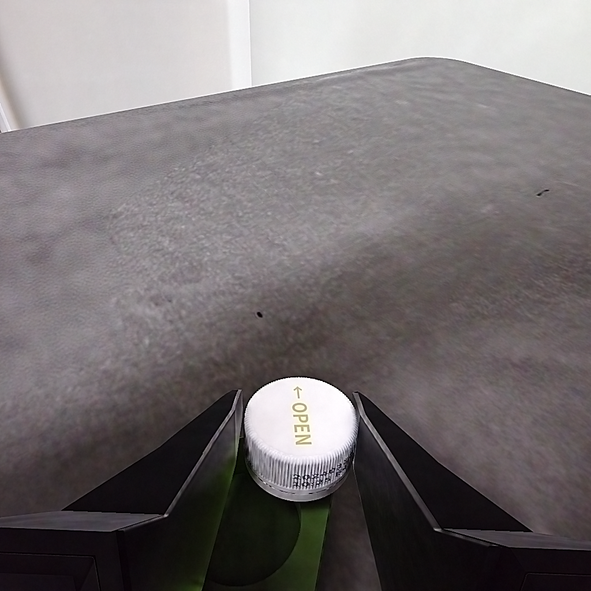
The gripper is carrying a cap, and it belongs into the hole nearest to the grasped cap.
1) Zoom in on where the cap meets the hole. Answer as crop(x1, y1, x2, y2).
crop(70, 261, 400, 591)
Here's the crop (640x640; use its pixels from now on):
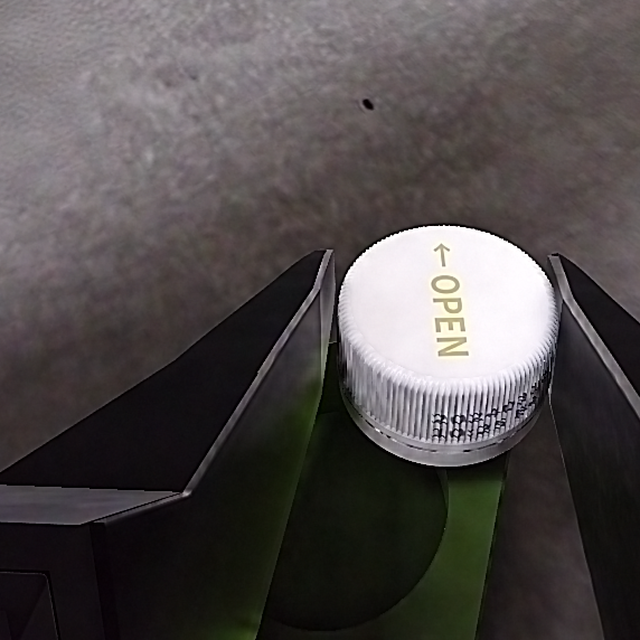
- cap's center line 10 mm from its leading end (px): (447, 322)
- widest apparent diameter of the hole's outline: 253 px
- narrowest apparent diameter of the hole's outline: 227 px
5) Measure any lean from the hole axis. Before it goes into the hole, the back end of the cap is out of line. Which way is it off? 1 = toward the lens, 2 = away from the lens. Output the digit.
2
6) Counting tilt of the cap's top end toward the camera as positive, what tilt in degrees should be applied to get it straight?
11.1°
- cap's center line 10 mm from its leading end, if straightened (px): (444, 334)
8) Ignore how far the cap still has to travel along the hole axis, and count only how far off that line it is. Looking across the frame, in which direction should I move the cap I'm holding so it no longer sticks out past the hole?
To the left.
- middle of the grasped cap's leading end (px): (442, 371)
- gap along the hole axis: 5.7 mm
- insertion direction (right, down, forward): [-0.02, 0.74, 0.67]
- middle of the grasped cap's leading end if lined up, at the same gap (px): (330, 477)
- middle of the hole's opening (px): (333, 494)
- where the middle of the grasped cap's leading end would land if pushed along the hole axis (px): (441, 390)
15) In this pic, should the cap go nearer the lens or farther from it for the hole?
Nearer
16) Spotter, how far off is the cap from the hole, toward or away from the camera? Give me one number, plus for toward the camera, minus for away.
-13.4 mm
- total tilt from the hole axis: 11.6°
